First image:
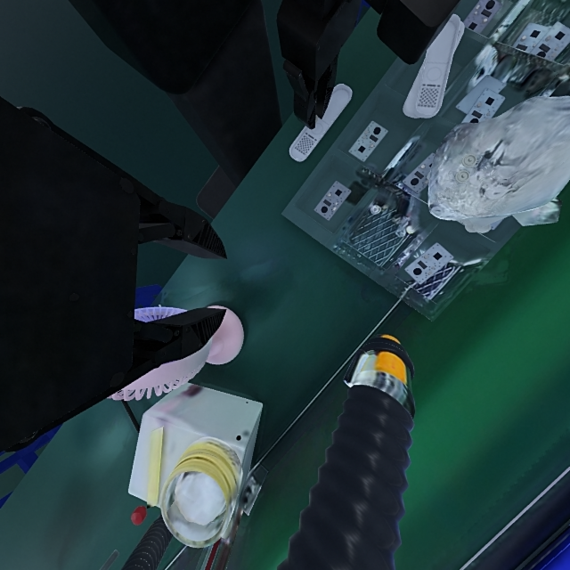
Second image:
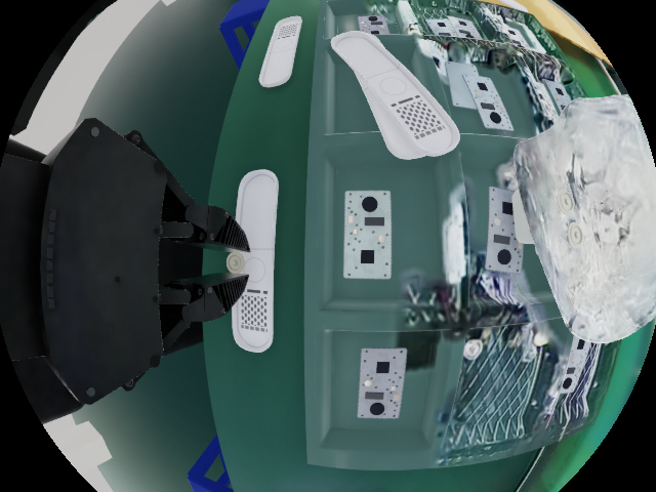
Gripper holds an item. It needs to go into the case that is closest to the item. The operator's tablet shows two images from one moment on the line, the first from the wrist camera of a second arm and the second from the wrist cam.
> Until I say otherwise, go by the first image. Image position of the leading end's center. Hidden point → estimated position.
[312, 119]

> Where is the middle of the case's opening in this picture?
[320, 122]

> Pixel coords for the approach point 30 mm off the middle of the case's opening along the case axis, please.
[321, 106]

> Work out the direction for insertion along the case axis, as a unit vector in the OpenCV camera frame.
[0.13, 0.00, 0.99]

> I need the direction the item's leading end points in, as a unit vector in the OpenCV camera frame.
[0.14, -0.02, 0.99]

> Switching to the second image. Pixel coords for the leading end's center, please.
[236, 262]

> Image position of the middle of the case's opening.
[251, 259]

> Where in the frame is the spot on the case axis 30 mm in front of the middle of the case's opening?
[230, 257]

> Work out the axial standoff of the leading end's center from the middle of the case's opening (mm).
1 mm

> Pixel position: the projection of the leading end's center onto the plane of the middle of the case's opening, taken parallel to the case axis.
[236, 262]

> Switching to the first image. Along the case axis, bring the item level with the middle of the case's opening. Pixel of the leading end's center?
[312, 119]

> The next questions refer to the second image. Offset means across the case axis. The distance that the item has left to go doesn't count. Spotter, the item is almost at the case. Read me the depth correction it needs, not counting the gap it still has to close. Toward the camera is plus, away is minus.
+14 mm
